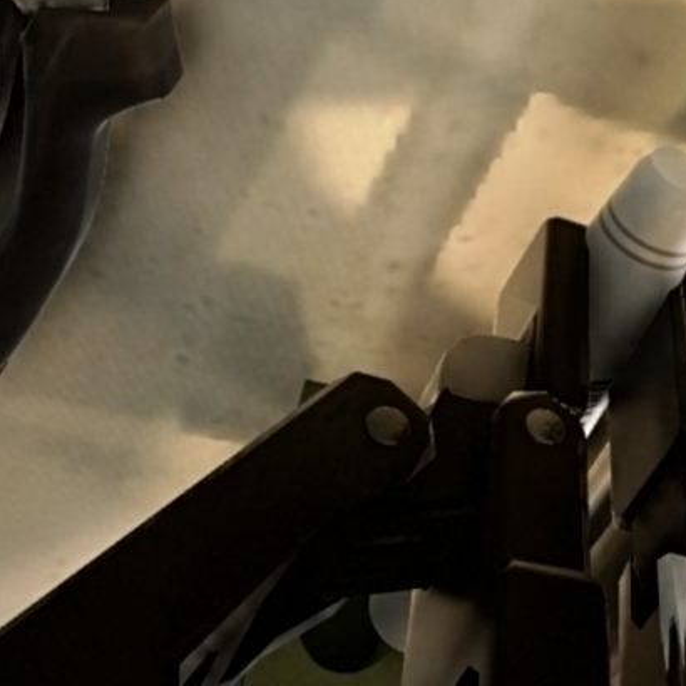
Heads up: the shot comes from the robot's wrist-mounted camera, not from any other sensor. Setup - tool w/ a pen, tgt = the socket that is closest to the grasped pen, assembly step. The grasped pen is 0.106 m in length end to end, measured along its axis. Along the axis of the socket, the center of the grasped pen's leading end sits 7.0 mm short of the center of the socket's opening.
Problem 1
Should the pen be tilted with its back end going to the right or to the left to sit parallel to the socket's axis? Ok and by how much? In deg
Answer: 5.8° left
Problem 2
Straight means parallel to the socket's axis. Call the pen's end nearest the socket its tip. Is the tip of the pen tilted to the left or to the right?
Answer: The tip is tilted to the left.
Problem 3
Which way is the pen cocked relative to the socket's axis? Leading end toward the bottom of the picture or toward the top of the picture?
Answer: Down
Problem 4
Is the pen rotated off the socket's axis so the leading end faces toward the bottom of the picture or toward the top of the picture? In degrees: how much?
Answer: 27.3° down
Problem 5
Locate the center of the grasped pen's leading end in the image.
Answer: (417, 608)
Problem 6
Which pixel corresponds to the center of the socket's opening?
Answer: (353, 613)
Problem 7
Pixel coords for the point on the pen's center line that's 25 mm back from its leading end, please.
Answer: (470, 521)
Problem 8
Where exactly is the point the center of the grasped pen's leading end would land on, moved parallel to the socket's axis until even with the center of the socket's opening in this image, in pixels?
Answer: (408, 613)
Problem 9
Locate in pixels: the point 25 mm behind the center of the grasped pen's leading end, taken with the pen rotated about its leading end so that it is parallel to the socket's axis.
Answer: (451, 590)
